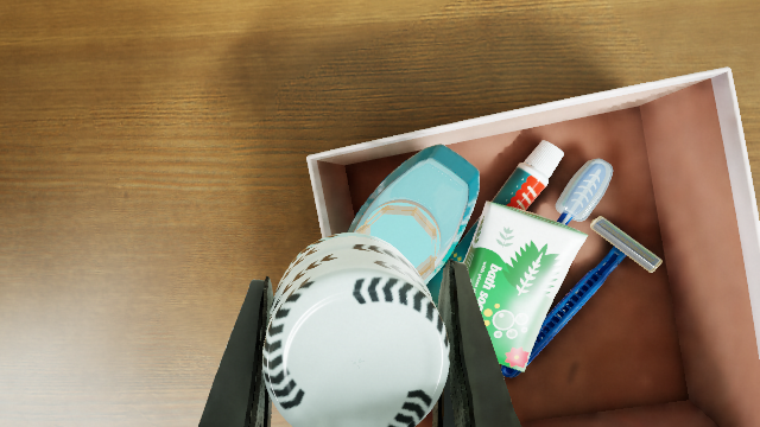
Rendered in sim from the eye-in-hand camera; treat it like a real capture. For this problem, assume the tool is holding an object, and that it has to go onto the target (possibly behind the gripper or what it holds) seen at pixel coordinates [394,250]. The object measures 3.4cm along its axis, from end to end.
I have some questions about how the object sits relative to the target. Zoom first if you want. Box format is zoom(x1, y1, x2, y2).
zoom(230, 127, 530, 427)
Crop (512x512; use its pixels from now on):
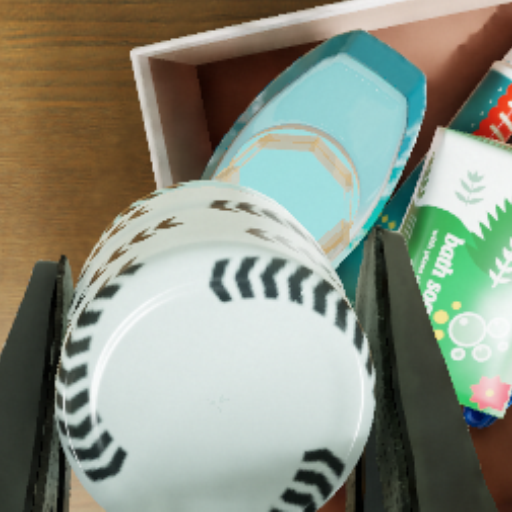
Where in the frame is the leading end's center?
(205, 298)
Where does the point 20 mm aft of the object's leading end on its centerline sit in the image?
(211, 351)
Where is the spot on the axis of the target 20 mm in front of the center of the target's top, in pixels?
(271, 229)
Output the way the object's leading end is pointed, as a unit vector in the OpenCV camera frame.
[-0.10, -0.12, 0.99]
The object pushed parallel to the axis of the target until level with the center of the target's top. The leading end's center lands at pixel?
(241, 245)
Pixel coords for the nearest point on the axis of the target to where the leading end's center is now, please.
(258, 252)
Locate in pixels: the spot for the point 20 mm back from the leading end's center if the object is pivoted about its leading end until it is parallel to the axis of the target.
(175, 342)
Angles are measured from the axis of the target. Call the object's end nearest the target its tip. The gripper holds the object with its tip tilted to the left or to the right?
The tip is tilted to the left.
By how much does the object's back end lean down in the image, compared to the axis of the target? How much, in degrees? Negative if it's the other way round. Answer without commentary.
3
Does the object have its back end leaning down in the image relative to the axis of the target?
Yes
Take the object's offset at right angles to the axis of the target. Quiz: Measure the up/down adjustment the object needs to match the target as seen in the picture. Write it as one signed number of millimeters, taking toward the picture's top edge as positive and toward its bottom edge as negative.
+6.3 mm
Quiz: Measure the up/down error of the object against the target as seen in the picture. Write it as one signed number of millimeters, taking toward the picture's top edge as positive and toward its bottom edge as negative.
-6.3 mm
